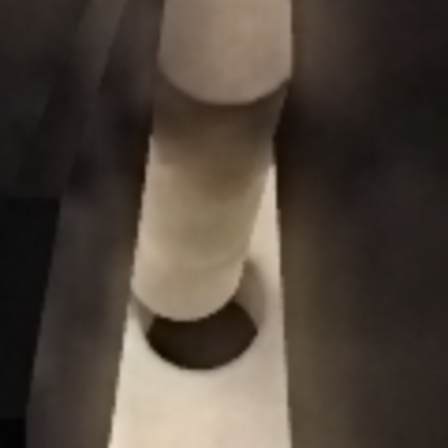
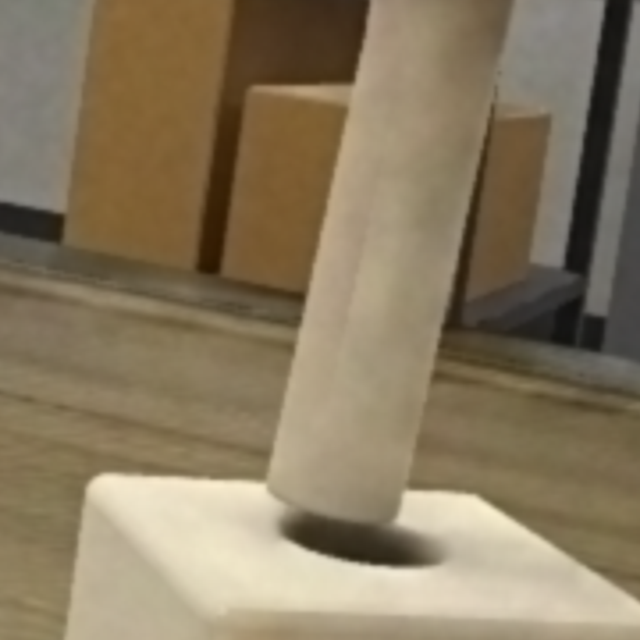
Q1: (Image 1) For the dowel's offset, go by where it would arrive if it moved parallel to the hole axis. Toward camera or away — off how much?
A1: 3 mm away from the camera.
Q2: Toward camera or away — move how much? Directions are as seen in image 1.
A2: 3 mm toward the camera.
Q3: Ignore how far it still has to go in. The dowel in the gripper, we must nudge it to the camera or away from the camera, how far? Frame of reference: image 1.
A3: To the camera, 3 mm.
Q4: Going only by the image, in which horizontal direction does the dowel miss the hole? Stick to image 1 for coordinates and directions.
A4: Leftward
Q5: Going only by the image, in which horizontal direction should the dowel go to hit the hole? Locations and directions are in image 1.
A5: Rightward
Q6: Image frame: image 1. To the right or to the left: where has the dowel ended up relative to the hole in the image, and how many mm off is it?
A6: To the left, 1 mm
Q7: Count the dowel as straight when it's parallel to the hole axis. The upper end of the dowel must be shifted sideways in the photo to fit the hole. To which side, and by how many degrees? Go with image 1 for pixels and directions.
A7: Left, 4°
